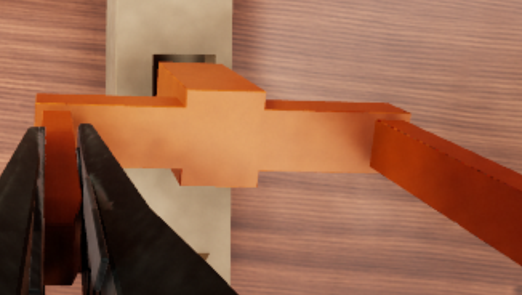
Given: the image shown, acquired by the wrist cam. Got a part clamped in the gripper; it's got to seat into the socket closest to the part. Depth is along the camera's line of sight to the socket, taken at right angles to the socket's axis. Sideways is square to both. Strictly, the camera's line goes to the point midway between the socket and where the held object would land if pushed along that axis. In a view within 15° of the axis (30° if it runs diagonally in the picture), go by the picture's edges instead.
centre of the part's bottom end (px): (187, 101)
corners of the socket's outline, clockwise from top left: (152, 54), (215, 54), (215, 134), (152, 134)
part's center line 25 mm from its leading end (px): (215, 131)
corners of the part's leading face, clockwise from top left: (158, 61), (222, 63), (215, 141), (153, 139)
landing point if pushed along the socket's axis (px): (181, 98)
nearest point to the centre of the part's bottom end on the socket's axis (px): (190, 98)
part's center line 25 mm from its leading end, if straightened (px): (215, 119)
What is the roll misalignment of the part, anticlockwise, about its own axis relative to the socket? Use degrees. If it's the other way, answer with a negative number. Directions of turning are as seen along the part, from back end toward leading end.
-1
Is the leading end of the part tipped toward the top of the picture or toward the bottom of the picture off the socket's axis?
up
